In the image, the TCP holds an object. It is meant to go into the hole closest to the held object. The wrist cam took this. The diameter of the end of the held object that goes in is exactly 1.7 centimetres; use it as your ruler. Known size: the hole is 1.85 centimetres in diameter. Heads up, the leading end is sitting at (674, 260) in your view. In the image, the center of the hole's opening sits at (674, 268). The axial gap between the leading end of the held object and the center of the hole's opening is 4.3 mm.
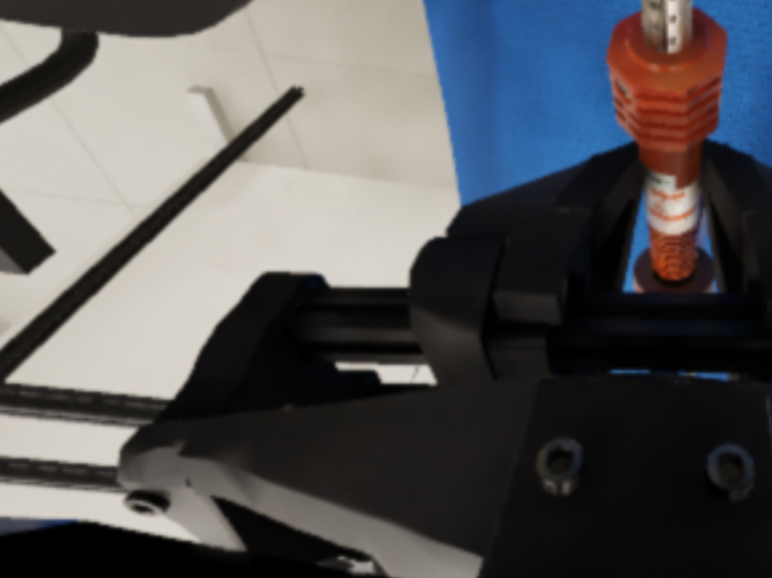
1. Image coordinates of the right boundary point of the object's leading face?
(695, 260)
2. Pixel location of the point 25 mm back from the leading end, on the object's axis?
(673, 230)
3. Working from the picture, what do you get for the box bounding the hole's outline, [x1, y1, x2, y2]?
[650, 251, 697, 287]
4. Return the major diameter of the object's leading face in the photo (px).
44
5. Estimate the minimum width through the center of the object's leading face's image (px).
40
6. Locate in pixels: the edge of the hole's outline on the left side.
(650, 269)
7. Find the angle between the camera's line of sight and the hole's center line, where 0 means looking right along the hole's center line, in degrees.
41
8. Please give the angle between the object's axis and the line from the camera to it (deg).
25
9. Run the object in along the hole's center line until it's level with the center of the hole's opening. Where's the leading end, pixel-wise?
(674, 267)
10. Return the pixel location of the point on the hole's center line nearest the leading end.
(674, 261)
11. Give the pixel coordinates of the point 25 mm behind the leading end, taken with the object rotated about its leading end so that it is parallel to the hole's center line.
(673, 213)
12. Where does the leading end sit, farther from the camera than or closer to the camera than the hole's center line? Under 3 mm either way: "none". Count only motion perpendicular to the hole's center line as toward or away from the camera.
none
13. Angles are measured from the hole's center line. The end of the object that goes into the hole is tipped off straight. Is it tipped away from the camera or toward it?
away
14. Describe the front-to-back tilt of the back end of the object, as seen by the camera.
Leaning toward the camera
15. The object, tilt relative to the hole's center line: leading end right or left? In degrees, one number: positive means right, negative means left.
1
